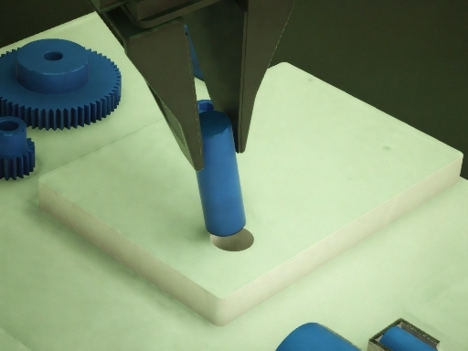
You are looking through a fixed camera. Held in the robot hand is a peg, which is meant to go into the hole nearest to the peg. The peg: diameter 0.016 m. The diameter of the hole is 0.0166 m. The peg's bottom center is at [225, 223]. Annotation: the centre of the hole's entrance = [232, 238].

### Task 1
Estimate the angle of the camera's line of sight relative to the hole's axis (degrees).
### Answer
54°

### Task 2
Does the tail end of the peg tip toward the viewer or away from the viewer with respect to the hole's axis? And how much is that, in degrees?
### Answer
toward, 8°

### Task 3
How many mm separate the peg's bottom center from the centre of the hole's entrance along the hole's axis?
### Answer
4 mm

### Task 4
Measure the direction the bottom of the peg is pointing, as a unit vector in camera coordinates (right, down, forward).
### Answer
[0.12, 0.75, 0.65]

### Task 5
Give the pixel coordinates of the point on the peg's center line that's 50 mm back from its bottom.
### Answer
[209, 123]

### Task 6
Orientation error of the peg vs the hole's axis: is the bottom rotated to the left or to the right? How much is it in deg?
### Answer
right, 10°

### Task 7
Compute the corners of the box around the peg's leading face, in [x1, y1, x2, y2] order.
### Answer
[205, 209, 246, 237]

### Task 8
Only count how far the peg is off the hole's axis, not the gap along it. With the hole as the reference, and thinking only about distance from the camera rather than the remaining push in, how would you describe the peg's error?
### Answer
Further from the camera than the target

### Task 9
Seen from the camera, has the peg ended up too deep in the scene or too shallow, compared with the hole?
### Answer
Too deep

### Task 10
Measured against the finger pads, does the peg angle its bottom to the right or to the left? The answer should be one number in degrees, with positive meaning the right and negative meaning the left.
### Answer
1

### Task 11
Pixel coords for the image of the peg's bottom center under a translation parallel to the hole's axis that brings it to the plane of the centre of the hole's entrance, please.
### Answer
[225, 232]
